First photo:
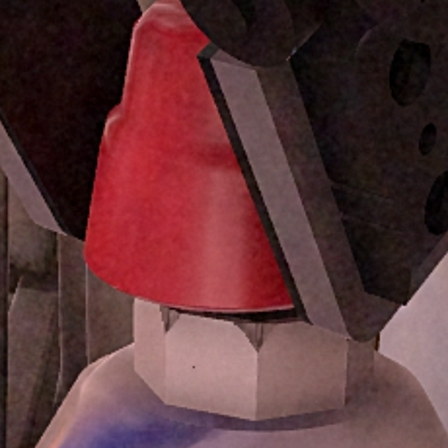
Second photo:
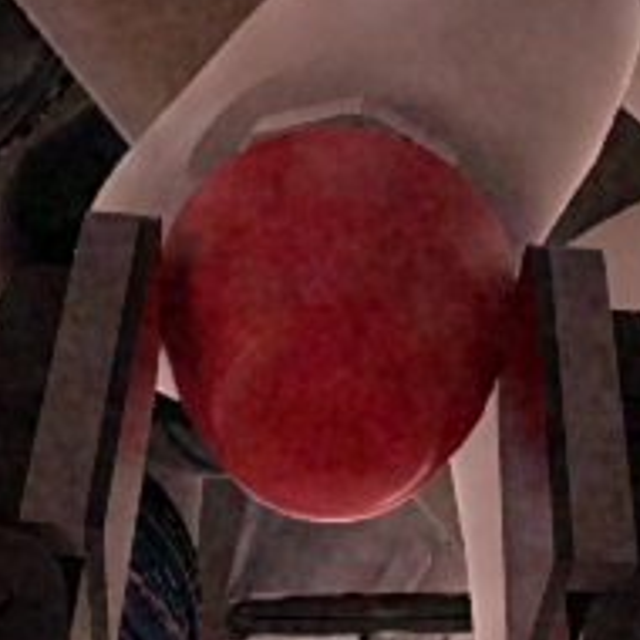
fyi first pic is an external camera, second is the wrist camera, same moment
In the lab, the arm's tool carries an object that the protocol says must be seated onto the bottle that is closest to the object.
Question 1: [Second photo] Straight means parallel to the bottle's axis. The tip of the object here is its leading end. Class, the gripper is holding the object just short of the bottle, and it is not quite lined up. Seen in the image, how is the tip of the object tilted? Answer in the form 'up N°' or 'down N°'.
up 5.0°
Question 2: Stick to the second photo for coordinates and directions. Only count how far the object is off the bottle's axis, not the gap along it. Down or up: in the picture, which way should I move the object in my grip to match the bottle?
up
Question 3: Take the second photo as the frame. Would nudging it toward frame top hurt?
No
